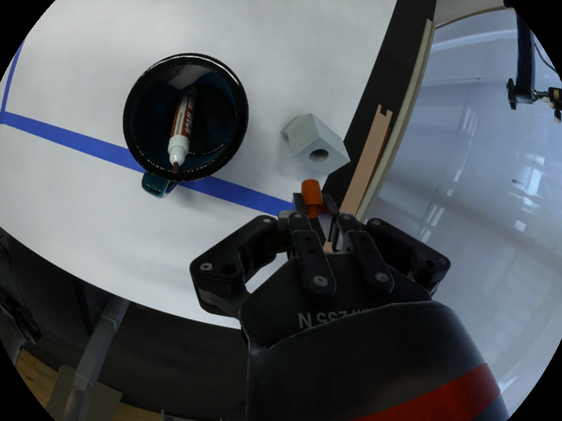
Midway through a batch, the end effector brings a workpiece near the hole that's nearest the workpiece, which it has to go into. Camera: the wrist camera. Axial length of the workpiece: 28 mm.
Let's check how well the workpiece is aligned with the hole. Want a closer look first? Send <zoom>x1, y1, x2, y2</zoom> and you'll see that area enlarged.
<zoom>250, 120, 380, 250</zoom>
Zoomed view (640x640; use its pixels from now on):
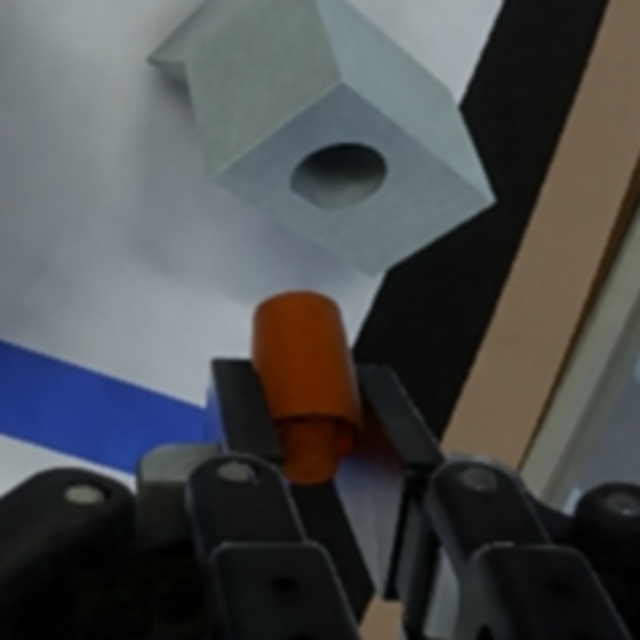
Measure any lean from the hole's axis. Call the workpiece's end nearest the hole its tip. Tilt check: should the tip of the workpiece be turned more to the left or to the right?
left
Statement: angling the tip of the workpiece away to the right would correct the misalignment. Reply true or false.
false
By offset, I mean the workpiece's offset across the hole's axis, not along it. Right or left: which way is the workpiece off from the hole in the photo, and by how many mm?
Left, 13.2 mm
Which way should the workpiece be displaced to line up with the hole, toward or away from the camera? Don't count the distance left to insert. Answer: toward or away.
away
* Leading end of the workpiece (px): (296, 316)
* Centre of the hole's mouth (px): (338, 177)
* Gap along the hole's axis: 33.2 mm
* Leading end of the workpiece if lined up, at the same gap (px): (379, 321)
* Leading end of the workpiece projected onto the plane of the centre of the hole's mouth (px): (262, 169)
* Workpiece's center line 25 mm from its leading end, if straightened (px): (325, 449)
